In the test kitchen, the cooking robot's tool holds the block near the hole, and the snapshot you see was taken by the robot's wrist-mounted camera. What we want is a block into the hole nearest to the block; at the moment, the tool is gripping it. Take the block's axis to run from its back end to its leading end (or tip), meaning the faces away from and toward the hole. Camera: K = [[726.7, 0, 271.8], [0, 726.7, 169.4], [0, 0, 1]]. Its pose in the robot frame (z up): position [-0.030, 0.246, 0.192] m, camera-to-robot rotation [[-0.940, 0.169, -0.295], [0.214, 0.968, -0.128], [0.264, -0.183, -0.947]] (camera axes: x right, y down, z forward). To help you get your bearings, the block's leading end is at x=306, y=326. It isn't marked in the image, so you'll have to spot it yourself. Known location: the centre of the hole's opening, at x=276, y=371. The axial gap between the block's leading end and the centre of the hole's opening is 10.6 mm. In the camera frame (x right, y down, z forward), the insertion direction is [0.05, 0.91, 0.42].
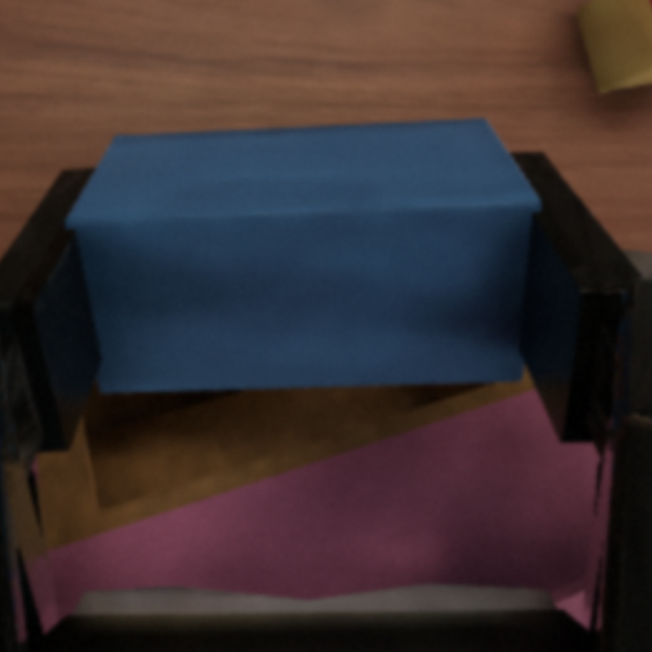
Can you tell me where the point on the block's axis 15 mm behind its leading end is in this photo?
x=302, y=244
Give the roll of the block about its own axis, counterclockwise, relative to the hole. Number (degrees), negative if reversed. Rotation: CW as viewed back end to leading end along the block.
-22
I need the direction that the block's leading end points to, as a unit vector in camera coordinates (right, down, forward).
[0.06, 0.90, 0.42]
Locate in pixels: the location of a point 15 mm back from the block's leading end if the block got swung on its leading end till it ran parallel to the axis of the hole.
x=303, y=244
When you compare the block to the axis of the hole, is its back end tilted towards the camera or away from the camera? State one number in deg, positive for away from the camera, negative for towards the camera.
0
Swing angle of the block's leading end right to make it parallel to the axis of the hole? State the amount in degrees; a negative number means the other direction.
0
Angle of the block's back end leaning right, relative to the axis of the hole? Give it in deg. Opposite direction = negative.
0
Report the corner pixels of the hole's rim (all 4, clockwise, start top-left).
x=70, y=362, x=397, y=277, x=499, y=381, x=96, y=512
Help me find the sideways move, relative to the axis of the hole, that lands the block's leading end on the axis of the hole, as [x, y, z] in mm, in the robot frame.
[4.3, -2.1, -3.3]
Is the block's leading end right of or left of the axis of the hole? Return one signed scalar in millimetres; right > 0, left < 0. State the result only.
5.3
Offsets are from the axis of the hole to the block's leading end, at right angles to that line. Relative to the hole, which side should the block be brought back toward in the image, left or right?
Left
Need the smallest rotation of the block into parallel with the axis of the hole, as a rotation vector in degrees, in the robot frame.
[0, 0, 0]
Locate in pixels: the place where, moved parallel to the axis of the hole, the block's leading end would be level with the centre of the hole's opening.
x=308, y=379
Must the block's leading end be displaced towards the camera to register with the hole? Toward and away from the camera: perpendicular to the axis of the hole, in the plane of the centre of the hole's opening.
No
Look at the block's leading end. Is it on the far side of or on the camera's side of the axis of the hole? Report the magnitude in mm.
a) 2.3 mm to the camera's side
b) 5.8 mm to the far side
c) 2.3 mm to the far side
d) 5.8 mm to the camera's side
a
